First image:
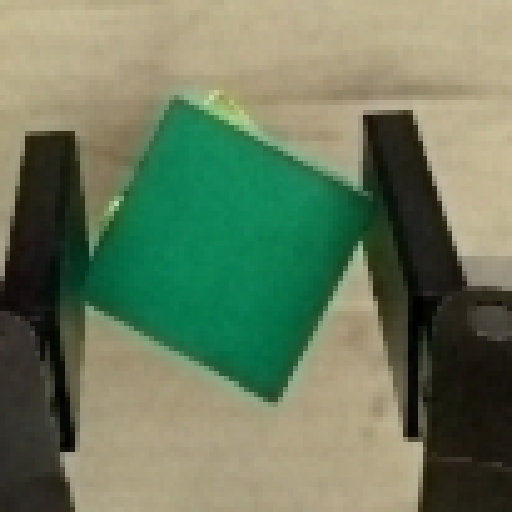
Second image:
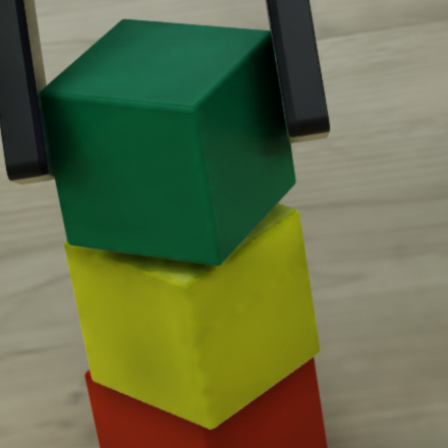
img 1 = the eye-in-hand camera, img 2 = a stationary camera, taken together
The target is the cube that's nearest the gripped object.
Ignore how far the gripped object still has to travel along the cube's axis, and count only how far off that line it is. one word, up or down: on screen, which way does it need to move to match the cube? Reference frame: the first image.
down

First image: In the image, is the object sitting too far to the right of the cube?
No

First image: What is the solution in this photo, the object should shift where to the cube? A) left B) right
B

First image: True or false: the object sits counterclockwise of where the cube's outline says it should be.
True.

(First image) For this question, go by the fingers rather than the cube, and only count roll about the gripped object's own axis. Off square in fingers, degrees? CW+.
+30°
